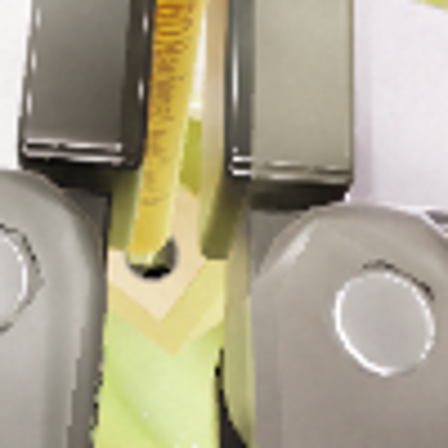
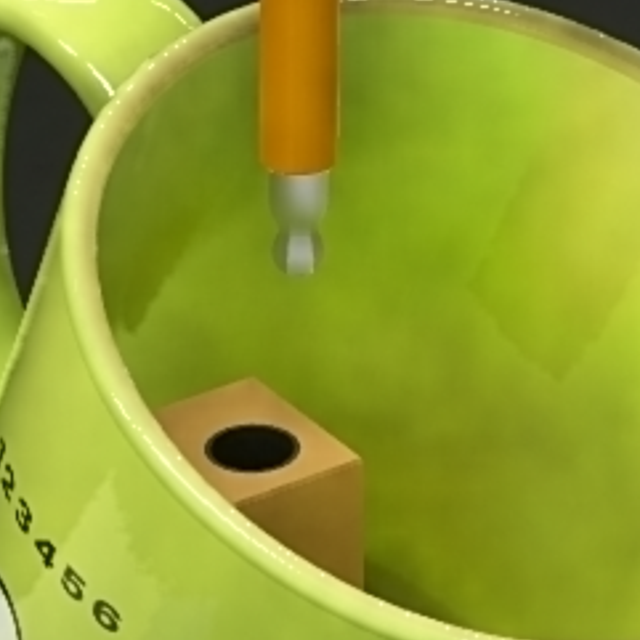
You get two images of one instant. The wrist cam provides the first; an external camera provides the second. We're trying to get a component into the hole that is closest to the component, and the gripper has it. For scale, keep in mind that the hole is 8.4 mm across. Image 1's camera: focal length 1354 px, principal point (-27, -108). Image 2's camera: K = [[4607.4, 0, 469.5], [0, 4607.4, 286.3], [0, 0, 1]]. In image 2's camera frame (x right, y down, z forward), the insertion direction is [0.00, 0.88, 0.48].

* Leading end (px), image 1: (140, 250)
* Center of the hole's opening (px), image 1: (151, 254)
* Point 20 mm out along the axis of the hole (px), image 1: (141, 219)
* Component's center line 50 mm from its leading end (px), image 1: (151, 133)
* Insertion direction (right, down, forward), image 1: [0.19, 0.49, 0.85]
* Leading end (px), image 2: (297, 270)
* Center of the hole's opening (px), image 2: (252, 448)
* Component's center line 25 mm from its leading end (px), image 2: (299, 27)
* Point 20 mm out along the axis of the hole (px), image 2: (248, 272)
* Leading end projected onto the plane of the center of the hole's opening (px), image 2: (300, 456)
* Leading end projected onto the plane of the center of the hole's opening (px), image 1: (150, 285)

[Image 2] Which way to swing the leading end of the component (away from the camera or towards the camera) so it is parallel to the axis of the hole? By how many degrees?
Away, 6.1°

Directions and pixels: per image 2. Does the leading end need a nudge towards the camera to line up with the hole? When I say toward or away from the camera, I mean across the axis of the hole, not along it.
No

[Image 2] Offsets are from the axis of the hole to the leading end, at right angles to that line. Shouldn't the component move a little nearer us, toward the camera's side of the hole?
No

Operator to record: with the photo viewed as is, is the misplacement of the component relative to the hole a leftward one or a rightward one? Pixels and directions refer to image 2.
Rightward

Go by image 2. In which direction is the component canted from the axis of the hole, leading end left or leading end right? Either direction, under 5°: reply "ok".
ok

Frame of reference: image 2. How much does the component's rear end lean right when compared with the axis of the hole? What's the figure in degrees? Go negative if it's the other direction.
1.2
